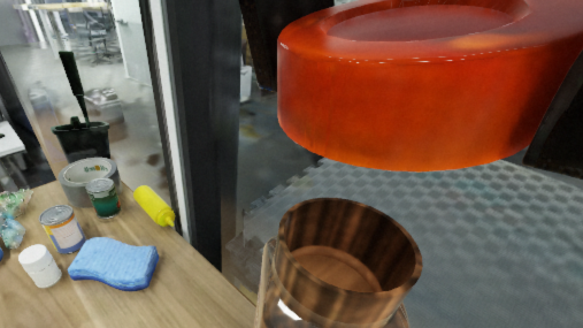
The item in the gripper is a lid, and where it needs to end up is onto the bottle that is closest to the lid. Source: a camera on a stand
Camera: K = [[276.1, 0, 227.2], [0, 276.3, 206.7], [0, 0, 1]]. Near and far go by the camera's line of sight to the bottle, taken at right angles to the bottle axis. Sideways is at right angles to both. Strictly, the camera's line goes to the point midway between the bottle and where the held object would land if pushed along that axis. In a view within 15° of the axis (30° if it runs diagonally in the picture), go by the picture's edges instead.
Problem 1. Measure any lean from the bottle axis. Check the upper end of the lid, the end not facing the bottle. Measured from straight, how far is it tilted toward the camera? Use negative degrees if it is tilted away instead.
8°
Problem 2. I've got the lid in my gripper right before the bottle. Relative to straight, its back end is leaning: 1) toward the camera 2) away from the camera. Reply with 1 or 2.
1
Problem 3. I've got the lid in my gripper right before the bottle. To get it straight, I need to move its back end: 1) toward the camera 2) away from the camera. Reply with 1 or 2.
2
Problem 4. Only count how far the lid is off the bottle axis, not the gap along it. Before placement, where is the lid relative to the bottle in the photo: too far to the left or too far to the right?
It's too far to the left.
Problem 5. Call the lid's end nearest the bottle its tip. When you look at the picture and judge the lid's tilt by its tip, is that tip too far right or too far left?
The tip is too far right.
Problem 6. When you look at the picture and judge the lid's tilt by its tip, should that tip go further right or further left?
The tip should go further left.
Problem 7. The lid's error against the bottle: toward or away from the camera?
Away
